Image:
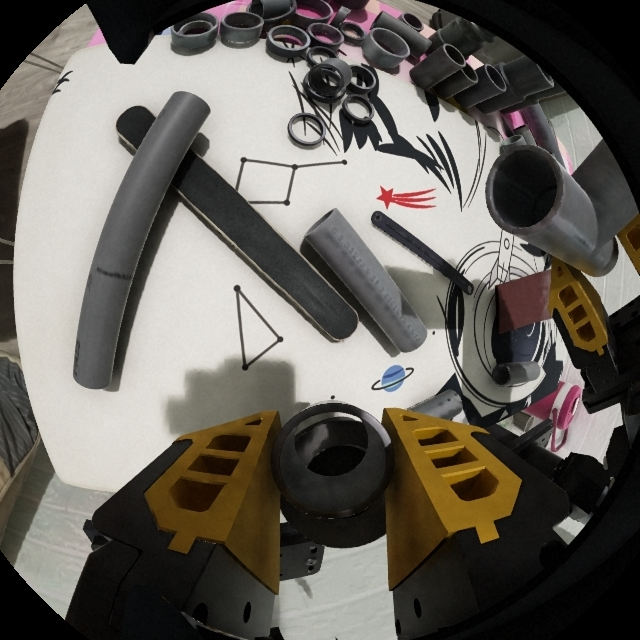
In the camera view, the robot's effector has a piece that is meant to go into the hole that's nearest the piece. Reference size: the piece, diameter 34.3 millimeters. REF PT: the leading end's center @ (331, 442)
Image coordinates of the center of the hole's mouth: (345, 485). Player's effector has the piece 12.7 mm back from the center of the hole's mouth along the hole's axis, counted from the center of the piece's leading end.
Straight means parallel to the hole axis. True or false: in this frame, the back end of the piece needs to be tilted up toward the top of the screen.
True

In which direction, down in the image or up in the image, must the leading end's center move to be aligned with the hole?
down

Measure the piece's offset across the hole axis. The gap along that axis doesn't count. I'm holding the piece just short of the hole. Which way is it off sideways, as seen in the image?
Left.

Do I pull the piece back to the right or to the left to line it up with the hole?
right
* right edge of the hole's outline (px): (388, 483)
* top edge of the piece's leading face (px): (331, 399)
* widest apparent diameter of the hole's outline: 88 px
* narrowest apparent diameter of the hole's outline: 81 px
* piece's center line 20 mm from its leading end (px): (332, 452)
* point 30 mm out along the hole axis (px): (351, 494)
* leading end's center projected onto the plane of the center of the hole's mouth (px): (330, 443)
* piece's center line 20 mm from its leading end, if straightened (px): (332, 438)
